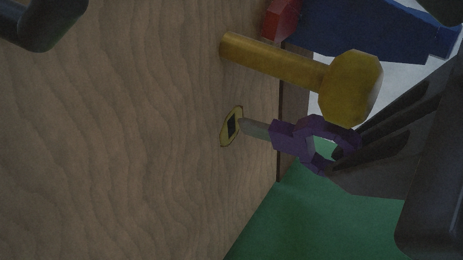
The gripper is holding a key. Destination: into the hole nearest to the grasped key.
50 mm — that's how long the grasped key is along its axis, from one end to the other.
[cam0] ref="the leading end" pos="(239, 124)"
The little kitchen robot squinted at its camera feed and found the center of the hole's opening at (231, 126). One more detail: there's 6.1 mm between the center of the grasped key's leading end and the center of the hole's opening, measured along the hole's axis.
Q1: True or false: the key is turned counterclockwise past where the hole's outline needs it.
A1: True
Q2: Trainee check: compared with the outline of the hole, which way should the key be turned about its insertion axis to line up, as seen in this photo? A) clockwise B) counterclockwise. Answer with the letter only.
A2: A
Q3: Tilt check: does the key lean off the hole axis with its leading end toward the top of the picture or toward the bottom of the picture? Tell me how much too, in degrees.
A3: Down, 7°
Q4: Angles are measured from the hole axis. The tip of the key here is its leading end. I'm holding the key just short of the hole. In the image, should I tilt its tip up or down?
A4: Up
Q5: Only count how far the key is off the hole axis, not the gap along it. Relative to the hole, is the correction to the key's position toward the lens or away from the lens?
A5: Away from the lens
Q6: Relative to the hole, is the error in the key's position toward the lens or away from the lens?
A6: Toward the lens
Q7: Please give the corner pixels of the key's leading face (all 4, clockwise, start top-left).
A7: (238, 116), (242, 127), (240, 132), (235, 120)
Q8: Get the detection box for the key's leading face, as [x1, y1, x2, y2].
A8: [235, 116, 242, 132]
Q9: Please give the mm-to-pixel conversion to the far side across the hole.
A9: 0.9
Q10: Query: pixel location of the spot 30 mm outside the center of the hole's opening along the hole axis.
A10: (294, 154)
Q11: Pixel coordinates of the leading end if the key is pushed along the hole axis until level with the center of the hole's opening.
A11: (226, 118)
